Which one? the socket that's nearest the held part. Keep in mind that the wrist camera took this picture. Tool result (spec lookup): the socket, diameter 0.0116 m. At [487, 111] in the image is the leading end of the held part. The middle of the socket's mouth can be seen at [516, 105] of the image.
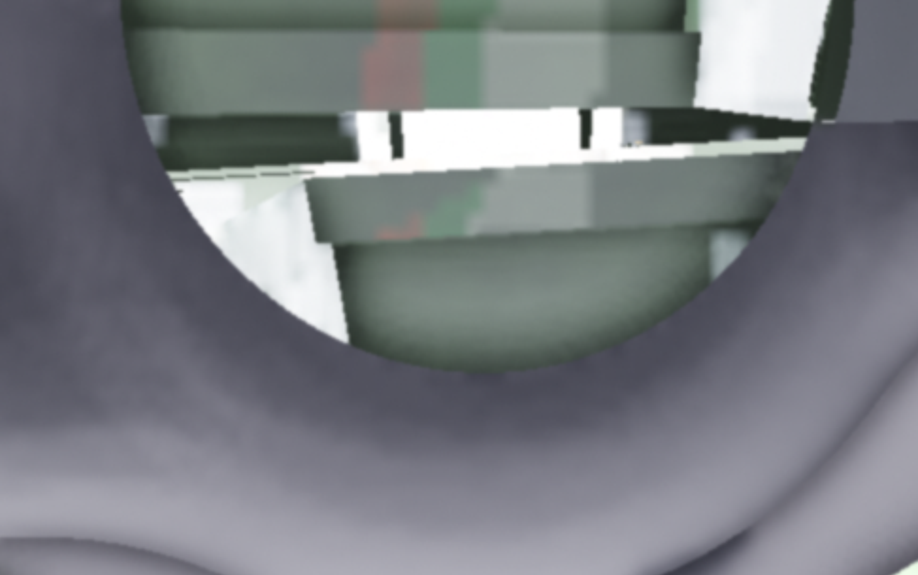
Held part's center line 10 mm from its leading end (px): [488, 138]
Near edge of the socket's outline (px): [516, 95]
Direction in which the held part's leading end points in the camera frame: [-0.07, -0.90, 0.42]
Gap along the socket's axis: 4.1 mm
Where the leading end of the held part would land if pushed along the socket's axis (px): [486, 99]
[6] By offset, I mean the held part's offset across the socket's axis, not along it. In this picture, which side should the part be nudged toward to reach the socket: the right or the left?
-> It should be nudged toward the right.
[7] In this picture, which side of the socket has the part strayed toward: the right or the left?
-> It has strayed toward the left.
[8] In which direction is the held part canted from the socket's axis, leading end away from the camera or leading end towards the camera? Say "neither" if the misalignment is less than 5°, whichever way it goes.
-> Away
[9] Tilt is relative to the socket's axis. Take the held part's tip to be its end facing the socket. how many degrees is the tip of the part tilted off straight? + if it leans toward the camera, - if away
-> -8°
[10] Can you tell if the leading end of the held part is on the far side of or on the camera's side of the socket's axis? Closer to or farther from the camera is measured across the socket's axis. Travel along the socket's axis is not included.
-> Camera's side
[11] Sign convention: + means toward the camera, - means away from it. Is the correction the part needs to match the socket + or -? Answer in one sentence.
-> The correction is -.
